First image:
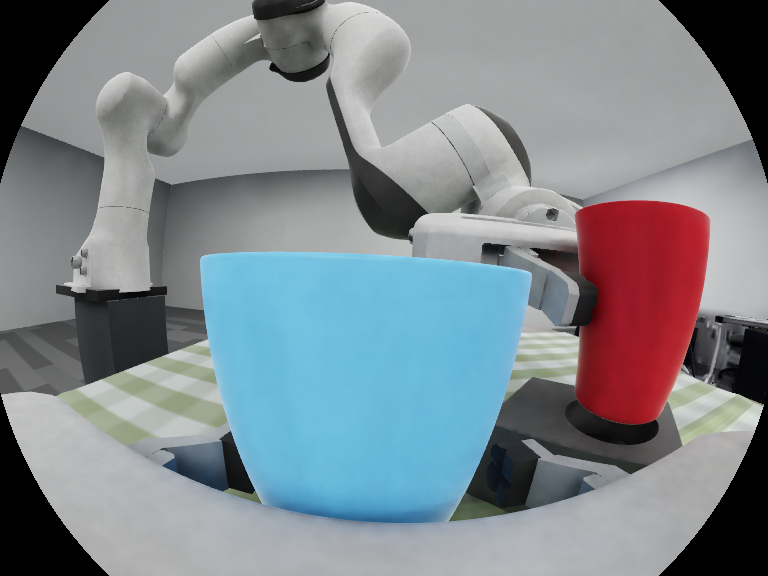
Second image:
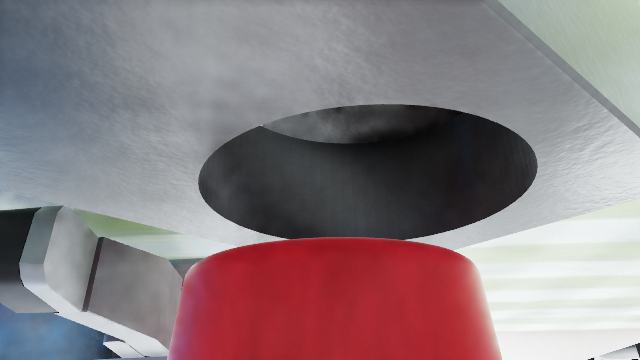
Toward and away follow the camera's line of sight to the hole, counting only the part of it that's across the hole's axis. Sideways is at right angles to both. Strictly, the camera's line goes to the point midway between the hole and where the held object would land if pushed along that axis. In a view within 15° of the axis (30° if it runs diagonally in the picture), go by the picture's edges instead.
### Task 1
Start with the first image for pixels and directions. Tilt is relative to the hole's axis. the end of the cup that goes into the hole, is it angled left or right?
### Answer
left
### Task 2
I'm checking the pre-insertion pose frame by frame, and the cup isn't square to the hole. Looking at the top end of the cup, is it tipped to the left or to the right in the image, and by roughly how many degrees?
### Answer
To the right, about 2.2°
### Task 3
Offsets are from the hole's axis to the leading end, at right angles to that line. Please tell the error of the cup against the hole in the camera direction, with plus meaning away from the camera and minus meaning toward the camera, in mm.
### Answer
-8.0 mm
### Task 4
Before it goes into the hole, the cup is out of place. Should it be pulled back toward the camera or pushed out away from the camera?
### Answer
Pushed out
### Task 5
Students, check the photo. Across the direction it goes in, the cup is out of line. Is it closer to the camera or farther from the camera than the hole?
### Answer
Closer
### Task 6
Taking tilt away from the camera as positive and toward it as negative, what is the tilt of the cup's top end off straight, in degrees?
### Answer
-2.2°
